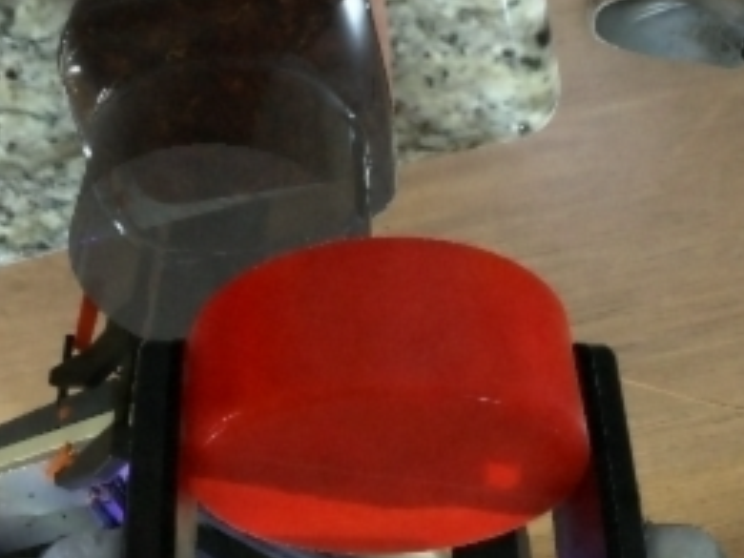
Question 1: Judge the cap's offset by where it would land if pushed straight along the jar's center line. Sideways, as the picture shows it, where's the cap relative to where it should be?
Too far right

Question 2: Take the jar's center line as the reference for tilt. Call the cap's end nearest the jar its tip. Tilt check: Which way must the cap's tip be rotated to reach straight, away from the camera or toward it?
The tip must be rotated 6° away from the camera.

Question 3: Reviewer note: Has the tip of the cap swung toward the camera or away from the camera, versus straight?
The tip has swung 6° toward the camera.

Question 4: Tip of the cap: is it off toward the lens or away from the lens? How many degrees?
Toward the lens, 6°

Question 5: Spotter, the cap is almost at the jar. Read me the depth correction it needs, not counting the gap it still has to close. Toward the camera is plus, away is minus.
-3.4 mm
